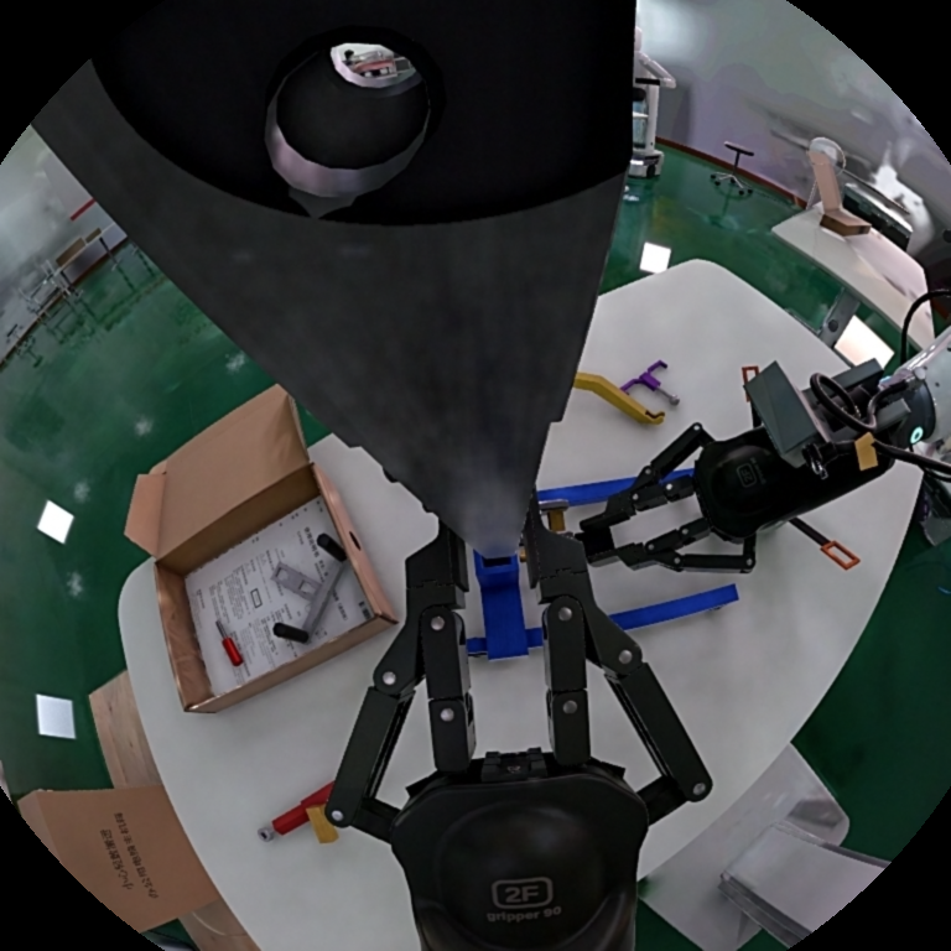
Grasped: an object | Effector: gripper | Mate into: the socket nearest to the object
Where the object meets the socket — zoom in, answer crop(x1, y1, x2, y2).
crop(440, 480, 580, 620)
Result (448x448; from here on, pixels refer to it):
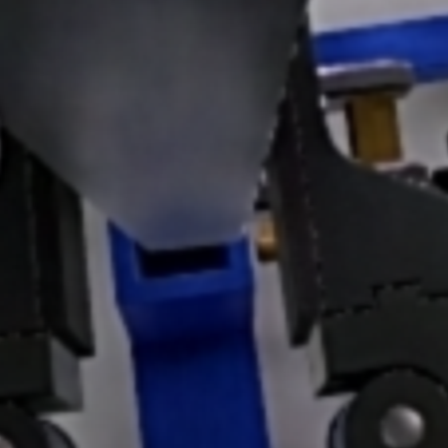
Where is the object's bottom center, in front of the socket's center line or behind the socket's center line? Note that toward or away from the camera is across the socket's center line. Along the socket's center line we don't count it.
In front
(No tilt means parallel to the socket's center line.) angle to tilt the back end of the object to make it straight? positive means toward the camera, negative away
-14°
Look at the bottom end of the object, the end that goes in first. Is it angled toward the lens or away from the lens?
away
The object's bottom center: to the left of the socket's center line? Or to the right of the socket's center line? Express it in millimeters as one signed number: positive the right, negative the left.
3
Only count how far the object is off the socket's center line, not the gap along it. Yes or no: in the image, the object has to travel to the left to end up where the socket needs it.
Yes
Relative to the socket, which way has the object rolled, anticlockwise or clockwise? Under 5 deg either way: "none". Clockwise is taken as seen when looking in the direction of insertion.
none
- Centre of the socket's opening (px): [177, 231]
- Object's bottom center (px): [189, 198]
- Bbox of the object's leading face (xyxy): [135, 145, 243, 252]
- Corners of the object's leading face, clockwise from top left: [135, 155], [232, 145], [243, 241], [145, 252]
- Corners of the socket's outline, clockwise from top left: [127, 194], [217, 182], [229, 268], [136, 280]
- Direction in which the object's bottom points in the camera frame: [0.08, 0.26, 0.96]
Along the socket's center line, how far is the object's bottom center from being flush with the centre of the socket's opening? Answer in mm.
Can't tell exactly at this size: probably 27 to 57 mm. A closer look would settle it.
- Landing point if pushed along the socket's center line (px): [194, 249]
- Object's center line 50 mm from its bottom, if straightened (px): [178, 99]
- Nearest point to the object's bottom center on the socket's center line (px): [169, 178]
